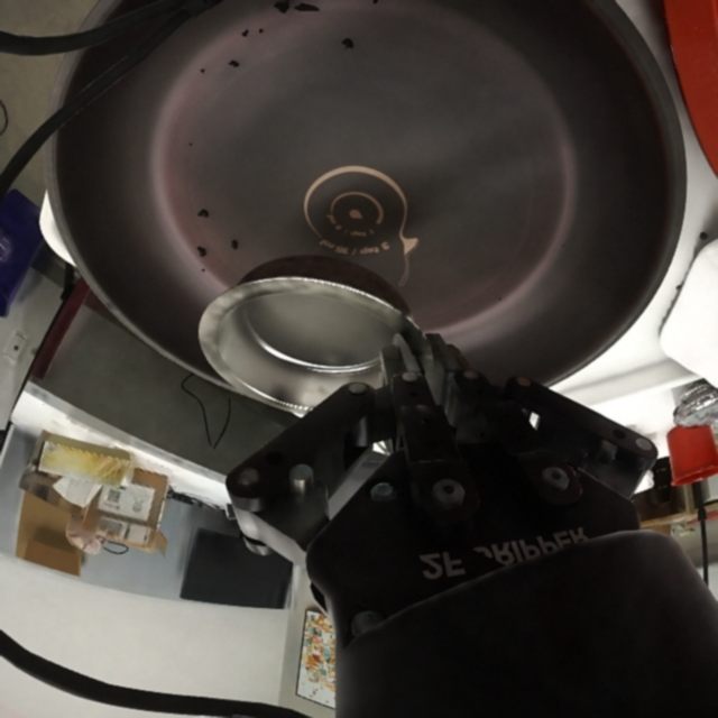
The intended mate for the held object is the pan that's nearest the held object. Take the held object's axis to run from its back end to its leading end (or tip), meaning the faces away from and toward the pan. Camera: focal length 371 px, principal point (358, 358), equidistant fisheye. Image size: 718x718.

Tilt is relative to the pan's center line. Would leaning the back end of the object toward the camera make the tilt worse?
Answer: Yes

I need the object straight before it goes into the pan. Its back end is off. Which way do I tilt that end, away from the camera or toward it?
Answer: Away from the camera.

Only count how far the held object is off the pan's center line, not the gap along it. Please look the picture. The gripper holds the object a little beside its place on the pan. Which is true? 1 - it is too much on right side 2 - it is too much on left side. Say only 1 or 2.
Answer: 2

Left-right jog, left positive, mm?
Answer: -6 mm

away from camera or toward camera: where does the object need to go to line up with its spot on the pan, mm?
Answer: toward camera, 13 mm
